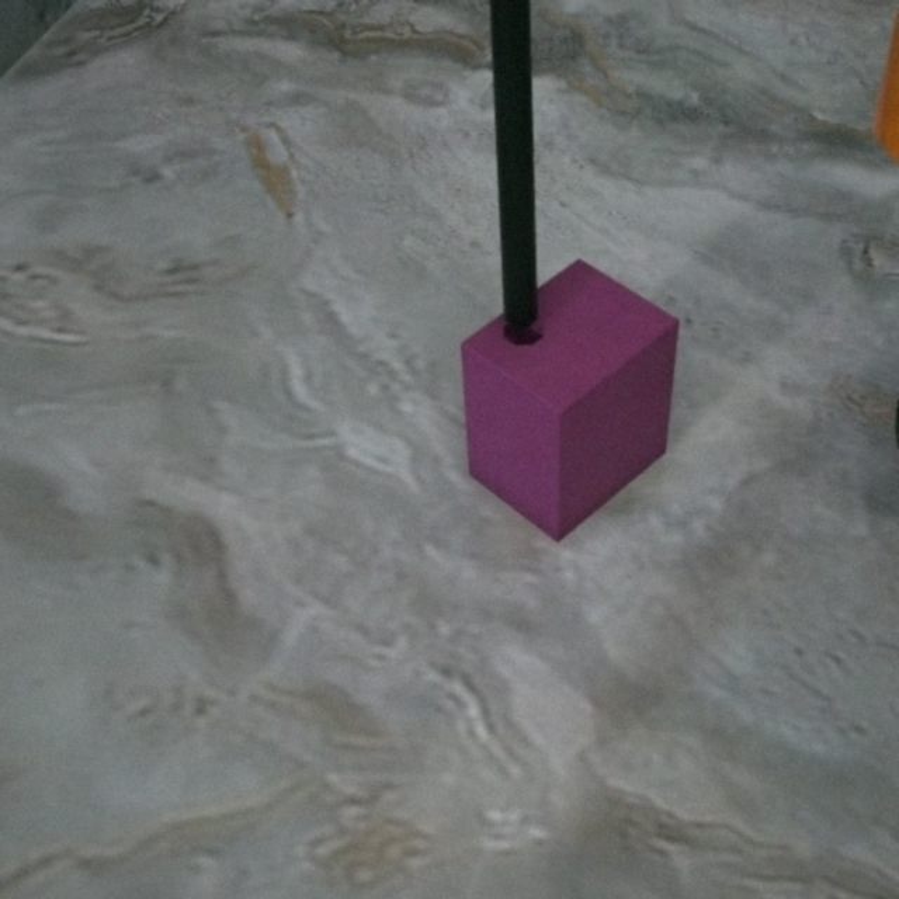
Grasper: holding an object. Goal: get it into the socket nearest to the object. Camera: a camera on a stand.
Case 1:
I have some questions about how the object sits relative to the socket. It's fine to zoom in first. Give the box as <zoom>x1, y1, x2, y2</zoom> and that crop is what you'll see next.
<zoom>450, 220, 610, 380</zoom>
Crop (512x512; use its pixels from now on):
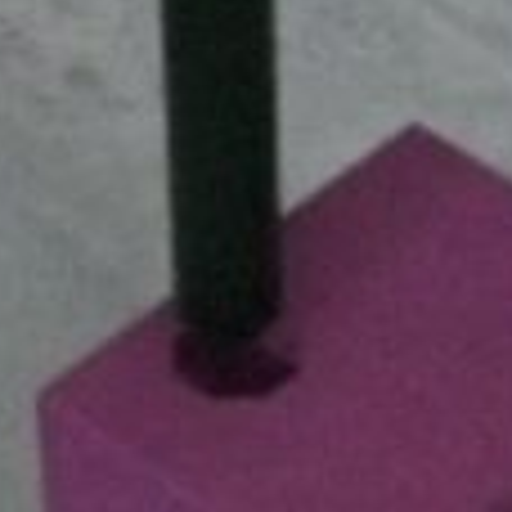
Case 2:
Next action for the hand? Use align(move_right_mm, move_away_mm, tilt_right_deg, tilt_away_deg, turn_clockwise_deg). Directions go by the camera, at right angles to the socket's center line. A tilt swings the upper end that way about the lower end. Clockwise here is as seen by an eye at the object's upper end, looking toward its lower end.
align(0.6, -1.7, 1, -8, 0)
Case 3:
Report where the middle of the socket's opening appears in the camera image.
(237, 353)
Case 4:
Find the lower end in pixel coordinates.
(228, 320)
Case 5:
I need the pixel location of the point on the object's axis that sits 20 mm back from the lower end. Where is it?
(220, 89)
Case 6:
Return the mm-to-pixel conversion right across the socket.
13.7
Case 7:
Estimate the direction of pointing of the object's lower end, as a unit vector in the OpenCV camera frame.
[0.06, 0.75, 0.66]
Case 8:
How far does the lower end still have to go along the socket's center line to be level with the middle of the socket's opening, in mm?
1.8 mm
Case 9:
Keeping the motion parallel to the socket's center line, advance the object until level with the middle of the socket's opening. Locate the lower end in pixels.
(229, 337)
